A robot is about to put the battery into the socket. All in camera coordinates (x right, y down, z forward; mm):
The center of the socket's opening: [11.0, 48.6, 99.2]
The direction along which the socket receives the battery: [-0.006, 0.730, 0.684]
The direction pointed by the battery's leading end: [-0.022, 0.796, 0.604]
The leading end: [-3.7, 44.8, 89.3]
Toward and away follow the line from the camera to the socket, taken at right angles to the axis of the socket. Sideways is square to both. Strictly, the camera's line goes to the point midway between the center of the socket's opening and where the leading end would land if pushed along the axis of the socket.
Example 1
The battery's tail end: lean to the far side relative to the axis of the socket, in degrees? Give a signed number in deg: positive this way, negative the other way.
6.0
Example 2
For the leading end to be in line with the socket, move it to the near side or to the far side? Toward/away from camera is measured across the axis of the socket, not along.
Far side
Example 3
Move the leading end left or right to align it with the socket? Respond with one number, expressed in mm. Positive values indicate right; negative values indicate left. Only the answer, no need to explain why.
14.1
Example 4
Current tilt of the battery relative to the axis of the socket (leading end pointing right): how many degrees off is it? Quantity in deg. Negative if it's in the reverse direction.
-0.3
